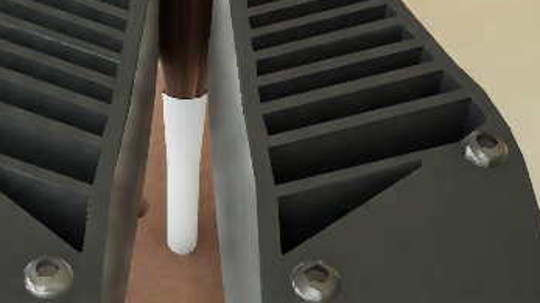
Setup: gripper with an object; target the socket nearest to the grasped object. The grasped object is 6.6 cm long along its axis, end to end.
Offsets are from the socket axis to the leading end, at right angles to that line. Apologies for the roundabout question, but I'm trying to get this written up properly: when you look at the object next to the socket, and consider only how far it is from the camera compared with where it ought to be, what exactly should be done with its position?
Move it farther from the camera
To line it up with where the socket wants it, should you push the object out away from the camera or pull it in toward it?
Push out
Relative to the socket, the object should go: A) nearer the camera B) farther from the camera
B
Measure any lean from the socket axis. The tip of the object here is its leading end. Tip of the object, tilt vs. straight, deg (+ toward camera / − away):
-7°
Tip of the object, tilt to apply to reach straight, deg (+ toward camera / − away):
7°
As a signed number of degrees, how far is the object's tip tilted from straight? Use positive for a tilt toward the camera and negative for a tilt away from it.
-7°
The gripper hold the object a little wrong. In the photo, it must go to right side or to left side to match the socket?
Left side
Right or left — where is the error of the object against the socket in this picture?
Right
